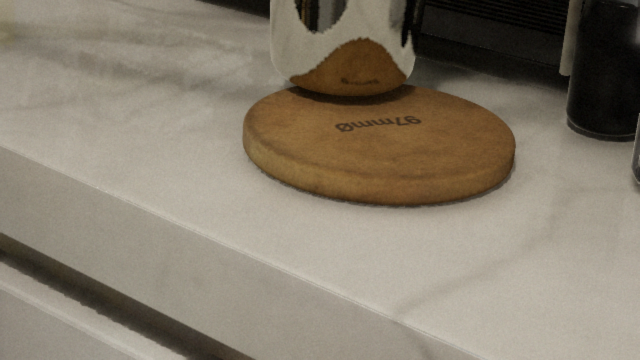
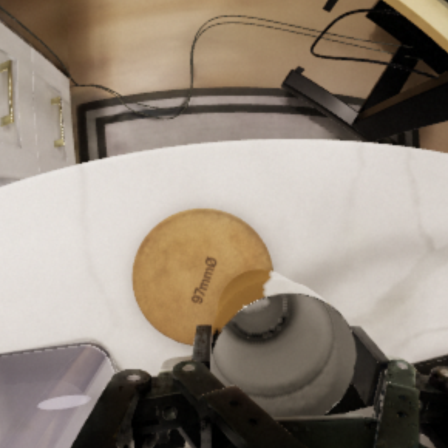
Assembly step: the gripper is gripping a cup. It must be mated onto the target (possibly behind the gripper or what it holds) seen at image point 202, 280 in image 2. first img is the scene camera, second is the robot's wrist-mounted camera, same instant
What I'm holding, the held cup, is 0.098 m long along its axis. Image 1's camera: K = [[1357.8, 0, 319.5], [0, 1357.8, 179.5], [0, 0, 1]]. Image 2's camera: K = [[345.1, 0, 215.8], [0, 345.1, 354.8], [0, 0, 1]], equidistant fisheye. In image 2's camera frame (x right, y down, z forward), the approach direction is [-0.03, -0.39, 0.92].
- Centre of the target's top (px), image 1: (379, 124)
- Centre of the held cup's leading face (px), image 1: (340, 77)
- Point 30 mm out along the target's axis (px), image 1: (386, 46)
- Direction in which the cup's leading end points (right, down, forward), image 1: [-0.08, 0.91, 0.40]
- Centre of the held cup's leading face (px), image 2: (257, 306)
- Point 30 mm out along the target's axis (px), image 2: (202, 289)
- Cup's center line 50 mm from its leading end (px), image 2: (268, 330)
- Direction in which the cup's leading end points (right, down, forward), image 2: [-0.02, -0.40, 0.91]
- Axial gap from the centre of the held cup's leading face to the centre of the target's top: 3.4 mm
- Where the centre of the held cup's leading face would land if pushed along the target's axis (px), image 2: (256, 305)
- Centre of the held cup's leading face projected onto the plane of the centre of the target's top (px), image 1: (339, 85)

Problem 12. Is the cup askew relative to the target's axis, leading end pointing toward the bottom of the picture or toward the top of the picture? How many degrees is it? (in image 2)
Up, 1°

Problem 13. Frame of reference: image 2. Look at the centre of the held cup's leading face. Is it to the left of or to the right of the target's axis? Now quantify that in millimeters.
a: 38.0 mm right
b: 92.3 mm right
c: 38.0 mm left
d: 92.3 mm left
a

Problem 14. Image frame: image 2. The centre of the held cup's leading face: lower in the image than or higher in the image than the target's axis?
Lower

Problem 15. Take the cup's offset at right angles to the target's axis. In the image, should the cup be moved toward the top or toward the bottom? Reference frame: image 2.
Top

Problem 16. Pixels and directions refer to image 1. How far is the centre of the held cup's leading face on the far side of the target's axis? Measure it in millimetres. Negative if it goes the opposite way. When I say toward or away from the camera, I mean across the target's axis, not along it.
38.8
